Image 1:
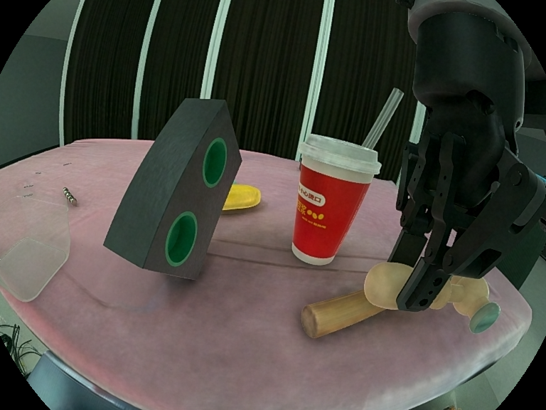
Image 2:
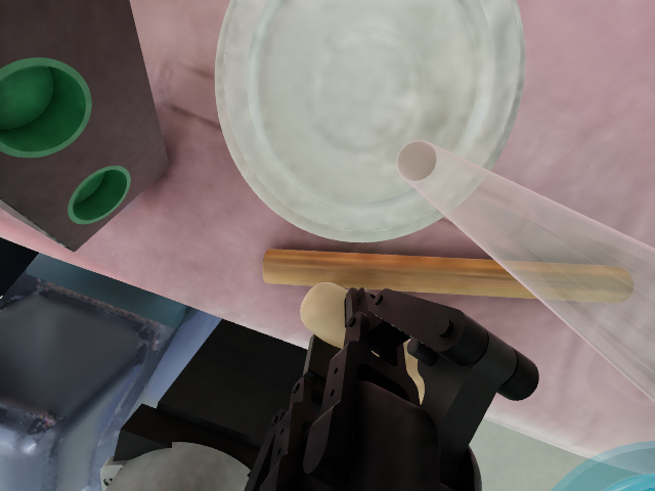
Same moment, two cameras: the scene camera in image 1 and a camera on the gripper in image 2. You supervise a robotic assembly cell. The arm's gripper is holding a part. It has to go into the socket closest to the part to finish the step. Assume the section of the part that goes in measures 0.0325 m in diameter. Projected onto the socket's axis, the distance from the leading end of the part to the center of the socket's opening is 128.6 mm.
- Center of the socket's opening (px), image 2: (102, 195)
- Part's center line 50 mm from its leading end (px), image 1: (423, 290)
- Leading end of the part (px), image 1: (367, 281)
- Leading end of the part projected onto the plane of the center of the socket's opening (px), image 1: (193, 235)
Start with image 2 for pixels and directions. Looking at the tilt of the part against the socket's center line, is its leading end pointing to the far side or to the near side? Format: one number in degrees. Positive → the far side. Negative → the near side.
0
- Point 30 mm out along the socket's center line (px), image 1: (221, 253)
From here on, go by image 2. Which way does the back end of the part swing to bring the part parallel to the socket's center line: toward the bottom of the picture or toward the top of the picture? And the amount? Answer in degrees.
0°
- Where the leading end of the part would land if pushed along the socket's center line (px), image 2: (116, 174)
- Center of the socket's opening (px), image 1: (182, 239)
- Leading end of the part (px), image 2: (306, 296)
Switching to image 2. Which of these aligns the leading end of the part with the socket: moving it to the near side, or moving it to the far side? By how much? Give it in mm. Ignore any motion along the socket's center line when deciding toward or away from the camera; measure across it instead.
Far side, 3.2 mm
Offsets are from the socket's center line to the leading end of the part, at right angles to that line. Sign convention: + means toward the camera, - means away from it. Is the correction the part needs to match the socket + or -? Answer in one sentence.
The correction is -.
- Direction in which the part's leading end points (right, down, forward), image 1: [-0.96, -0.23, 0.15]
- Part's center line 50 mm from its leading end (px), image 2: (371, 338)
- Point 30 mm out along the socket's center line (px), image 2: (149, 225)
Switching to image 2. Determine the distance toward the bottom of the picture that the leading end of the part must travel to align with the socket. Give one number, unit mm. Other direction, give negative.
13.8
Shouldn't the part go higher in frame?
No
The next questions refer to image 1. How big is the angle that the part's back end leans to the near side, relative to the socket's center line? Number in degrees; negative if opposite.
0
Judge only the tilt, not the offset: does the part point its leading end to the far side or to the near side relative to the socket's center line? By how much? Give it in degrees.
0°
